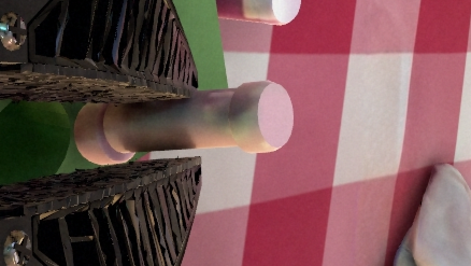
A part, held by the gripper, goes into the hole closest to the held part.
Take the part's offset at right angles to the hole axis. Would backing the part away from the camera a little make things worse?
Yes
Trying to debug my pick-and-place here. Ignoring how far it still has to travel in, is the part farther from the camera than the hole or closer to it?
Farther
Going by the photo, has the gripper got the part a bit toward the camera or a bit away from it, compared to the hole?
A bit away from the camera, 10 mm.
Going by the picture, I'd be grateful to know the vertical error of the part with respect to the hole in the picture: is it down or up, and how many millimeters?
Up, 4 mm
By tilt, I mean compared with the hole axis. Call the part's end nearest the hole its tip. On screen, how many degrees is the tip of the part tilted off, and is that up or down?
13°, down
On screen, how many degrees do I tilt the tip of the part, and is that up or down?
13°, up
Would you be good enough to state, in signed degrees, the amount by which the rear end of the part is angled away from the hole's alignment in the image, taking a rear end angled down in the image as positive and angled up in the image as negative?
-13°
